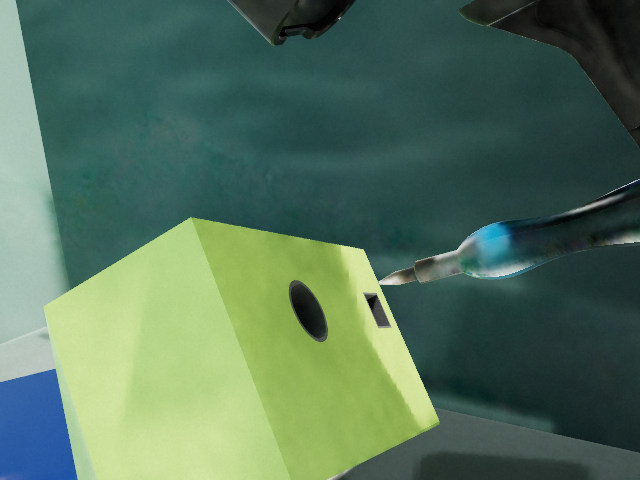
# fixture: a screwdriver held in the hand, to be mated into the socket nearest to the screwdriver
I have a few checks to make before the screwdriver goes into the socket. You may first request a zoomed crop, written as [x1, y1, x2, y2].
[290, 100, 620, 430]
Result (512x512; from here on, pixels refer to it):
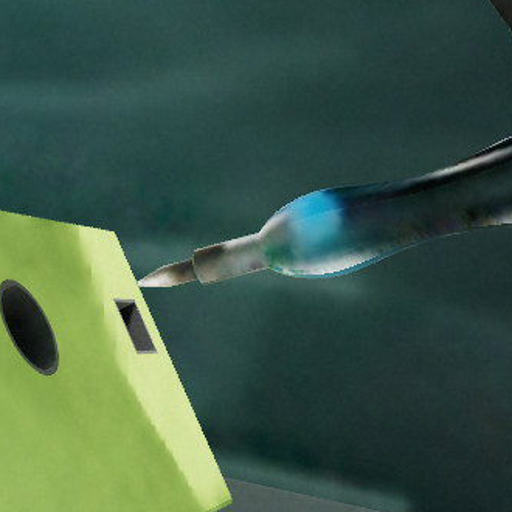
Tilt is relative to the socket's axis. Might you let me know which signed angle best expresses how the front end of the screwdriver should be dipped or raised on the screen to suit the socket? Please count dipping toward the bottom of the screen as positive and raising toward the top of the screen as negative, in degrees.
+12°
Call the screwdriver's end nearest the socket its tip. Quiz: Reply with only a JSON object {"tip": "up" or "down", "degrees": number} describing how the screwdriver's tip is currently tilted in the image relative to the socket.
{"tip": "up", "degrees": 12}
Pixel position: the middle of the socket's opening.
(29, 326)
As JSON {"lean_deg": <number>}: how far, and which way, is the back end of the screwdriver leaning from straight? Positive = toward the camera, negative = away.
{"lean_deg": 2}
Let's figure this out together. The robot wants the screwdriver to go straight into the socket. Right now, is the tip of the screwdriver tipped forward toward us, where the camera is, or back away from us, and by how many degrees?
Back away from us, 2 degrees.
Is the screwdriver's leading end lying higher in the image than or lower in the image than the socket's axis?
Lower
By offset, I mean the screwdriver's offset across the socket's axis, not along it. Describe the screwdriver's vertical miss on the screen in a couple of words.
Too far down
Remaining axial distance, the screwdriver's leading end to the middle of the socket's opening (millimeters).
22.3 mm
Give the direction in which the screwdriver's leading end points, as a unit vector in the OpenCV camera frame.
[-0.89, 0.26, 0.38]
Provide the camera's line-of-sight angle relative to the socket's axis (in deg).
66 deg
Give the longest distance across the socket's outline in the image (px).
94 px
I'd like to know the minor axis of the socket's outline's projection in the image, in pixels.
37 px
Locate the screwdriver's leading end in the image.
(138, 283)
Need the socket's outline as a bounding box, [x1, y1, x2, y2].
[1, 284, 55, 370]
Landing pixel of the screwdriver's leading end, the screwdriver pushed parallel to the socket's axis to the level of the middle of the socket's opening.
(34, 336)
